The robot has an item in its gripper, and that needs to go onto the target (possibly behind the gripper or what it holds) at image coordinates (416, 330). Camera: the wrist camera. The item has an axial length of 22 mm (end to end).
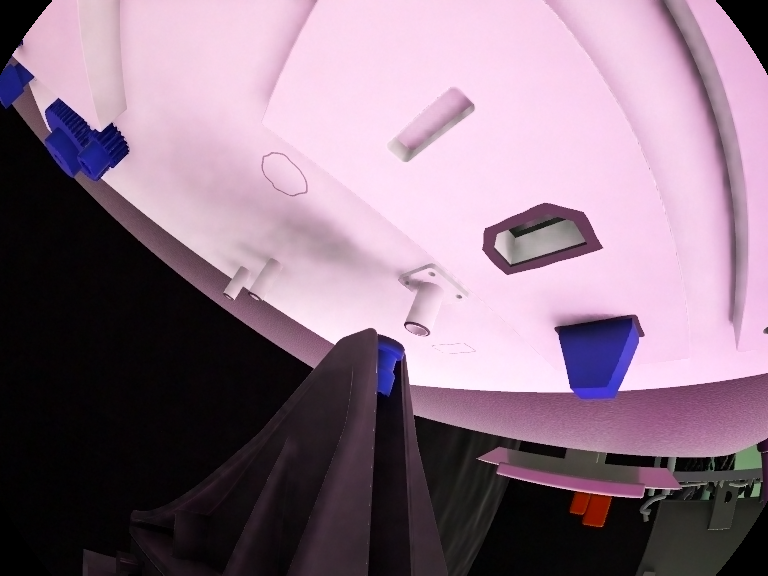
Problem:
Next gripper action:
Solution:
Swing the item's tail end 5 degrees left, pivoting on its leading end. Move the item 8 mm right. Then push it straight on.

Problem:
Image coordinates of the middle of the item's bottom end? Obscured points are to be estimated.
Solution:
[382, 342]

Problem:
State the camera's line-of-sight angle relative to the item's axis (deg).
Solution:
73

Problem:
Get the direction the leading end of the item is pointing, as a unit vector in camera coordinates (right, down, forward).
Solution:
[0.29, -0.84, 0.46]

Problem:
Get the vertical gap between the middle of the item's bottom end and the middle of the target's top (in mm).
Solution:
8

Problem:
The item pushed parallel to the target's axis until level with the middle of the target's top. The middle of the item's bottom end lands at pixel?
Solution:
[392, 320]
